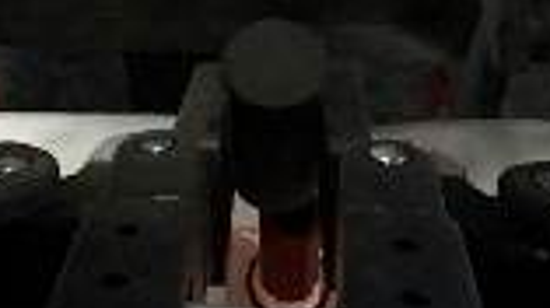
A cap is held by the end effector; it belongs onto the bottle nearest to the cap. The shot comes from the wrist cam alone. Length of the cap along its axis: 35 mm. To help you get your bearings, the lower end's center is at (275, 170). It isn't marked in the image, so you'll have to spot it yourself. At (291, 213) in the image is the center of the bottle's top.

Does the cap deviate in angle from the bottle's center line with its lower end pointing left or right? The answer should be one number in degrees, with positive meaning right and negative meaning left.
0
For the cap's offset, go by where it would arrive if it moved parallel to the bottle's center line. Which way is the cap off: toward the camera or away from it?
Away from the camera, 2.1 mm.
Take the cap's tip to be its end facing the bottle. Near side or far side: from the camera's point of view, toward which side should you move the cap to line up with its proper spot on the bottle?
Near side
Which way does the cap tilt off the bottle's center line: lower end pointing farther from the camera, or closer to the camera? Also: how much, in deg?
0 degrees
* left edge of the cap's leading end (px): (229, 168)
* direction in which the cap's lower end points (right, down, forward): [0.06, 0.66, 0.75]
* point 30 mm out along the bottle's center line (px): (294, 132)
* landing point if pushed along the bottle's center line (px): (275, 203)
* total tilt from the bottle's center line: 0 degrees
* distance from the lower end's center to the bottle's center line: 3.7 mm
